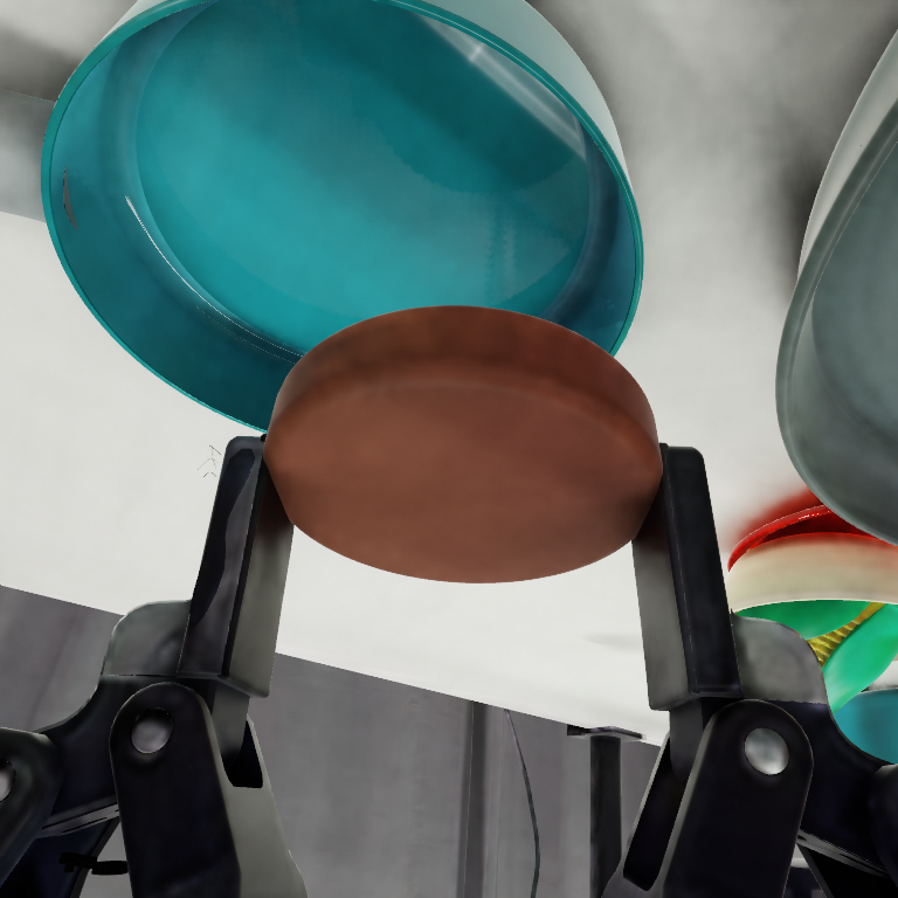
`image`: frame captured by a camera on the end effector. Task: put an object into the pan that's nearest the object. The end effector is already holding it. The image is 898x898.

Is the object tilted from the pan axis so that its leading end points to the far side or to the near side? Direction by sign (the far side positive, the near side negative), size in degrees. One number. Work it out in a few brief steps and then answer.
If it were straight, the object would be seen about 56° from end-on
It's seen about 54° from end-on
Its back end leans 56 - 54 = 2° to the near side, so its leading end points to the far side
So: 2
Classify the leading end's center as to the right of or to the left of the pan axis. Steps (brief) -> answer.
Leading end at (466, 439), pan at (351, 302)
Gap along the axis ≈ 31.6 mm
Pushed straight in, it lands at (473, 308)
Its miss has a component of 122.1 px right
Scale that way ≈ 5.0 px/mm
Offset = 122.1 / 5.0 = 24.4 mm
So: right
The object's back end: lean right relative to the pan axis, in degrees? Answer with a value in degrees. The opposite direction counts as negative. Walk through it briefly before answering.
Leading end at (466, 439)
10 mm back along its center line: (463, 487)
If it were straight, that would be at (463, 489)
The difference has a component of 0.0 px left
At about 6.0 px/mm, that's 0.0 / 6.0 = 0.0 mm
Its back end leans asin(0.0 / 10) = 0° that way
So: 0
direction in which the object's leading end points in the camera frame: [0.06, -0.82, 0.58]
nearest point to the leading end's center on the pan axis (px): (325, 430)
